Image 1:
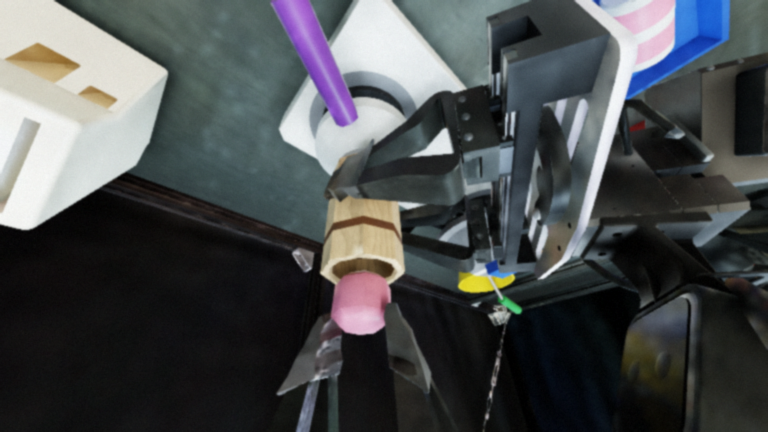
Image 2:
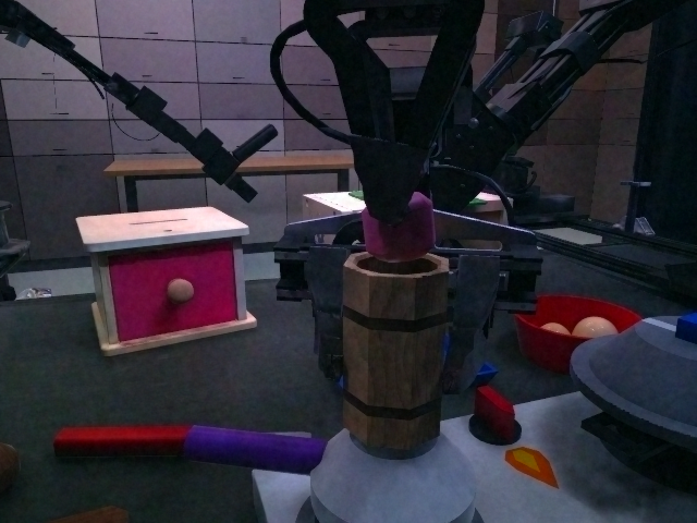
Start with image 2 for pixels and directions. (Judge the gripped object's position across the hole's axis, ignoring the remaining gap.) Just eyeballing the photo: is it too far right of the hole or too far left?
It's too far right.

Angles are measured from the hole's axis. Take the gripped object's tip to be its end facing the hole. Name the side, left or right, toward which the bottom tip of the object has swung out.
right

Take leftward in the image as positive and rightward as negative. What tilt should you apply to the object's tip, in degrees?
7°
